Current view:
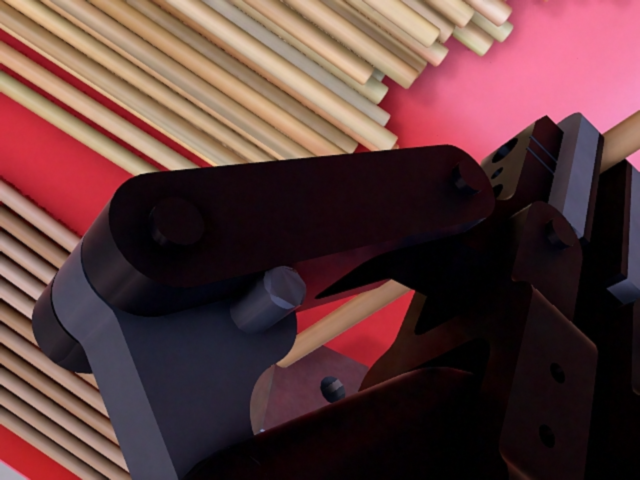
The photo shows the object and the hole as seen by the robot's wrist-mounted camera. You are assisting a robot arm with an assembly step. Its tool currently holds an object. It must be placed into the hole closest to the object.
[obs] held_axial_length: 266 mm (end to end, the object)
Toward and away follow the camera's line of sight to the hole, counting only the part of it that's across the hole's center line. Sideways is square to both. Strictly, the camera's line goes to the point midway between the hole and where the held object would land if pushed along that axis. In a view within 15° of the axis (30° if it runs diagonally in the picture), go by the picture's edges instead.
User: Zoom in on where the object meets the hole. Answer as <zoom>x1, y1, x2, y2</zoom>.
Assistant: <zoom>180, 240, 380, 440</zoom>
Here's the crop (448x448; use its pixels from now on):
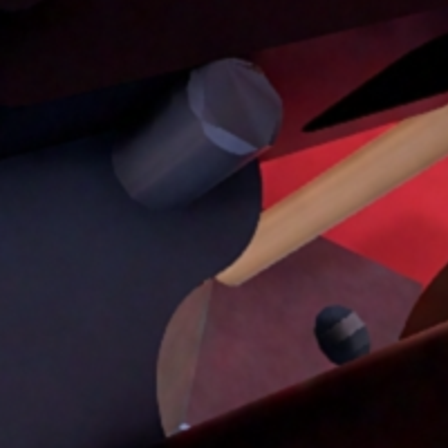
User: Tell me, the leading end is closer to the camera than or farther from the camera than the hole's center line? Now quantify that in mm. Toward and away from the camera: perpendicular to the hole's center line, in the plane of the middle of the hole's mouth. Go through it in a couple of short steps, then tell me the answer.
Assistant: Leading end at x=226, y=264, hole at x=342, y=336
Gap along the axis ≈ 2.5 mm
Pushed straight in, it lands at x=217, y=271
Its miss has a component of 62.9 px closer to the camera
Scale that way ≈ 5.24 px/mm
Offset = 62.9 / 5.24 = 12.0 mm
So: 12.0 mm closer
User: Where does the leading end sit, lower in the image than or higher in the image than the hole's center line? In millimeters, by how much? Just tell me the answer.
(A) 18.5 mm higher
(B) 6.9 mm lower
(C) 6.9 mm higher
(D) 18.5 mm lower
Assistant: A
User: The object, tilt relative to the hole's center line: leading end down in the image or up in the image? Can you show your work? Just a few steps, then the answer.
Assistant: Leading end at x=226, y=264
30 mm back along its center line: x=347, y=187
If it were straight, that would be at x=339, y=170
The difference has a component of 18.2 px down in the image
At about 7.67 px/mm, that's 18.2 / 7.67 = 2.4 mm
Its tail end leans asin(2.4 / 30) = 5° that way, so its leading end points up in the image
So: up
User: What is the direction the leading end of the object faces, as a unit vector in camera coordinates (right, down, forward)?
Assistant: [-0.57, 0.46, 0.68]
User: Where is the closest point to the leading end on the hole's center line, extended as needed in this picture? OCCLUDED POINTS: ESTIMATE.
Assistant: x=352, y=330
